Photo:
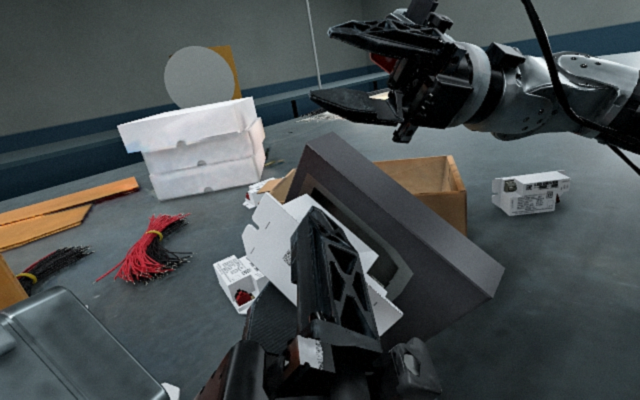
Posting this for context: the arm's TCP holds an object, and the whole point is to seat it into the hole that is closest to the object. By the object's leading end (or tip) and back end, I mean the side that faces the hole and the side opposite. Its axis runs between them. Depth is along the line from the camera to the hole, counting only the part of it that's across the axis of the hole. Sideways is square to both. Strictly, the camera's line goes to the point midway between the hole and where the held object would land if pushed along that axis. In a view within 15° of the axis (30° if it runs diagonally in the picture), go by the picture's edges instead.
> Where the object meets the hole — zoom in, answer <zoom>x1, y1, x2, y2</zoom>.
<zoom>260, 110, 480, 330</zoom>
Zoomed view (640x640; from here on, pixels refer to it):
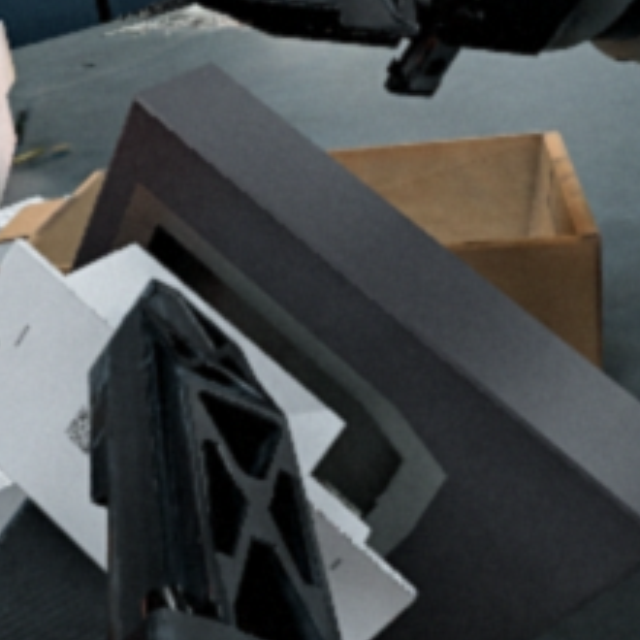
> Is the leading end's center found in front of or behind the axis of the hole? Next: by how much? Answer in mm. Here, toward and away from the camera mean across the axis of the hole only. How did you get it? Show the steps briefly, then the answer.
Leading end at (209, 423), hole at (241, 397)
Gap along the axis ≈ 11.0 mm
Pushed straight in, it lands at (242, 394)
Its miss has a component of 2.4 px toward the viewer
Scale that way ≈ 3.3 px/mm
Offset = 2.4 / 3.3 = 0.7 mm
Answer: In front, 0.7 mm
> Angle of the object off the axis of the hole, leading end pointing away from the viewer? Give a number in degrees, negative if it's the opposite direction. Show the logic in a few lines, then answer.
If it were straight, the object would be seen about 52° from end-on
It's seen about 35° from end-on
Its back end leans 52 - 35 = 17° toward the viewer, so its leading end points away from the viewer
Answer: 17
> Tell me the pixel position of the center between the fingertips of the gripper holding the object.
(113, 385)
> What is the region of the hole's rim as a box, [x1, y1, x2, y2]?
[101, 222, 423, 562]
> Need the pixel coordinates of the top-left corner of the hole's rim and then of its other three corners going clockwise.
(157, 222), (423, 458), (320, 562), (101, 350)
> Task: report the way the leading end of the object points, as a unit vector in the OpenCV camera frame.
[0.46, -0.25, 0.86]
